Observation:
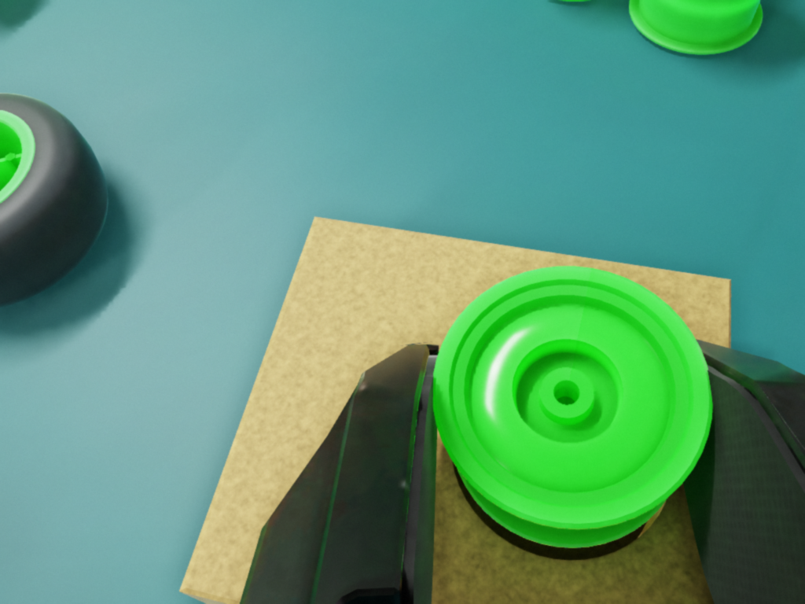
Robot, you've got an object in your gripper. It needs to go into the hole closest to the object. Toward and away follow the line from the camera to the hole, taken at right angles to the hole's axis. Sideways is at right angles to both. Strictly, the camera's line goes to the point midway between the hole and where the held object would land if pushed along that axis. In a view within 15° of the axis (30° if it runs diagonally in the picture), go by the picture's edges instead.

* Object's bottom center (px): (563, 428)
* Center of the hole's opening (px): (560, 445)
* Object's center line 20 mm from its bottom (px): (567, 387)
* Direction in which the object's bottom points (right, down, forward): [0.18, 0.42, 0.89]
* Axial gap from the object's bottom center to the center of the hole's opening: 7.5 mm
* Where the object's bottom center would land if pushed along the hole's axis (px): (557, 445)

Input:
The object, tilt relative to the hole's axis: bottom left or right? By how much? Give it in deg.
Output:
Right, 4 degrees

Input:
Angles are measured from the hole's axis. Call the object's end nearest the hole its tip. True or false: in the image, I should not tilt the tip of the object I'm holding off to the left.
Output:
False

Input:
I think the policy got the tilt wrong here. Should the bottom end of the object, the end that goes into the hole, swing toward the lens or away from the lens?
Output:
toward

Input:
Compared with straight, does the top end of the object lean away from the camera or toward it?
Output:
toward
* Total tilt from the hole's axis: 8 degrees
